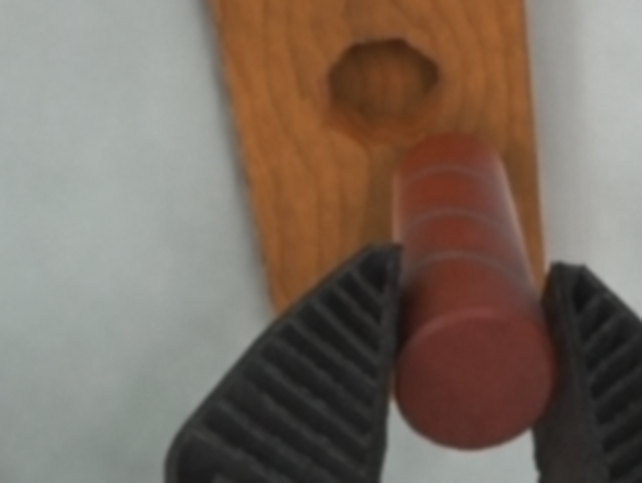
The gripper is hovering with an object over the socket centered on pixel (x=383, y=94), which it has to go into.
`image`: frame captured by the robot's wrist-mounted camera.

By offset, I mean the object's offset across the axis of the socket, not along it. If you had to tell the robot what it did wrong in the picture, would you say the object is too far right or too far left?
I'd say it's too far right.
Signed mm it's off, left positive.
-12.4 mm
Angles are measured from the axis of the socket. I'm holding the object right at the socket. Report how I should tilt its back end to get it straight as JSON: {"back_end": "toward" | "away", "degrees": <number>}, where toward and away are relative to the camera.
{"back_end": "away", "degrees": 6}
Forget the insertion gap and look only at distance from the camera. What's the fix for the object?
Move it toward the camera.
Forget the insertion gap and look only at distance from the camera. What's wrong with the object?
Too far from the camera.
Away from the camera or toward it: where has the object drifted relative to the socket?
Away from it
